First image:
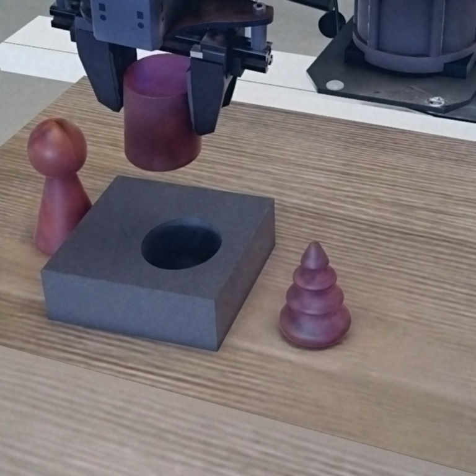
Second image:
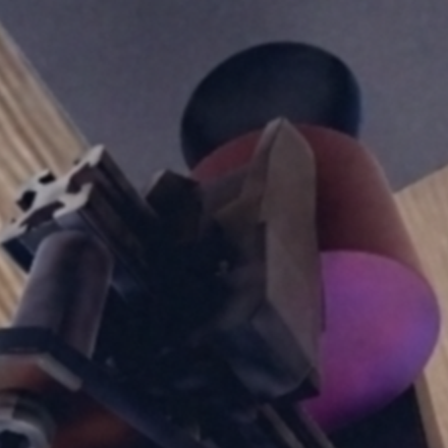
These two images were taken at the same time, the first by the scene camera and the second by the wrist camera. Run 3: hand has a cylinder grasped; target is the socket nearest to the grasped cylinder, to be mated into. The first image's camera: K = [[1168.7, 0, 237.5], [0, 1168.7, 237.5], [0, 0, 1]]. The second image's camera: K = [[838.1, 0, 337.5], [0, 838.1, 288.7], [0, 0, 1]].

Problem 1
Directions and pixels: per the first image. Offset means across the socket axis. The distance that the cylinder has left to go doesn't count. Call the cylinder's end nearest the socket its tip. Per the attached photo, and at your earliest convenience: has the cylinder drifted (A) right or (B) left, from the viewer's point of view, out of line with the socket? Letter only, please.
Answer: B

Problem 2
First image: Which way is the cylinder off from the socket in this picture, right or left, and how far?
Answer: Left, 5.3 mm

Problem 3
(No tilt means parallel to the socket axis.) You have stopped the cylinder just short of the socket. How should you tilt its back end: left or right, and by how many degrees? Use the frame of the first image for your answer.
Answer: Left, 4.5°

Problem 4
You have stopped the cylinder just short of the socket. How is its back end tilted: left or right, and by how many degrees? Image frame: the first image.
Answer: Right, 4.5°

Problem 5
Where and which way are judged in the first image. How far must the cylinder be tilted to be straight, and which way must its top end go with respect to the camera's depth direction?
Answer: 3.5 degrees, top end away from the camera

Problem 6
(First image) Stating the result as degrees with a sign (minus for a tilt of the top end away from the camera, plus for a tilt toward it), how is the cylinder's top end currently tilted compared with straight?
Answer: +3.5°

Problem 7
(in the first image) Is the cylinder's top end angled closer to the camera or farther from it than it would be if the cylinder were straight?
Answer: It's angled closer to the camera.
